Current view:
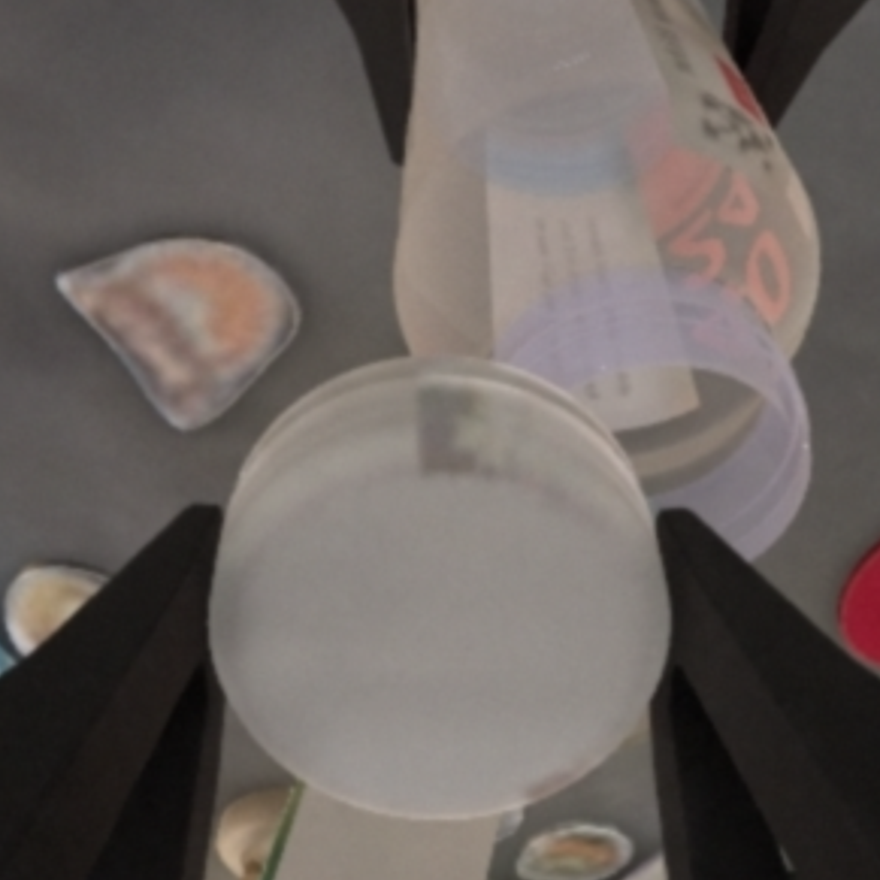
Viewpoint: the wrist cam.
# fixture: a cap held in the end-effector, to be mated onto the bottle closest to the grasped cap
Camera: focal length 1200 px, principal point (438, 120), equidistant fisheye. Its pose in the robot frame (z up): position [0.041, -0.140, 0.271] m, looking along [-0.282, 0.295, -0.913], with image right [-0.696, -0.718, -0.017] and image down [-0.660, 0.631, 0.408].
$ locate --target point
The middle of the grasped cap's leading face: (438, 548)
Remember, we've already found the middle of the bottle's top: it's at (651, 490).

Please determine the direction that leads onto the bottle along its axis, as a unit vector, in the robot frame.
[0.00, 0.00, -1.00]
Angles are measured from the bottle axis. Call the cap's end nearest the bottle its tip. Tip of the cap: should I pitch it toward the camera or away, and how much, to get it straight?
Toward, 17°
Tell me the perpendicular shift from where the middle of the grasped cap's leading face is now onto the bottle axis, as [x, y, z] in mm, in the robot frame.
[-15.1, -16.3, 0.0]
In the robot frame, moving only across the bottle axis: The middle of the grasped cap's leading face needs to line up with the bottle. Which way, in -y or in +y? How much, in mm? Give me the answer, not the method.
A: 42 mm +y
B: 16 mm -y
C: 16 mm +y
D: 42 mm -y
B
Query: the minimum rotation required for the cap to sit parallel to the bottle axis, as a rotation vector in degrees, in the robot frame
[-13, -12, 0]
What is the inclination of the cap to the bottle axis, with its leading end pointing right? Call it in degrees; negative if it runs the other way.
-3
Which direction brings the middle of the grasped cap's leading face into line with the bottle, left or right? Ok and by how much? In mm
right, 22 mm
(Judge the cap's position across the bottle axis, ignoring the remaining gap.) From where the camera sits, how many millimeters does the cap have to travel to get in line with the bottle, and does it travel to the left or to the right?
22 mm, to the right
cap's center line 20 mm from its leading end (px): (439, 653)
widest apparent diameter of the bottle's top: 330 px
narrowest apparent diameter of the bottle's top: 240 px
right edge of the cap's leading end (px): (647, 525)
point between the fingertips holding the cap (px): (439, 559)
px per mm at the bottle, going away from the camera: 6.9
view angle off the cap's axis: 27°
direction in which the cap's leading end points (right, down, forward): [-0.01, -0.11, 0.99]
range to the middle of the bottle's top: 12.9 cm
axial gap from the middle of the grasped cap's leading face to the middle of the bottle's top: 8 mm
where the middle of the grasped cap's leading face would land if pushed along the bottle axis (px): (439, 495)
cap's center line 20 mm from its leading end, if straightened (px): (434, 704)
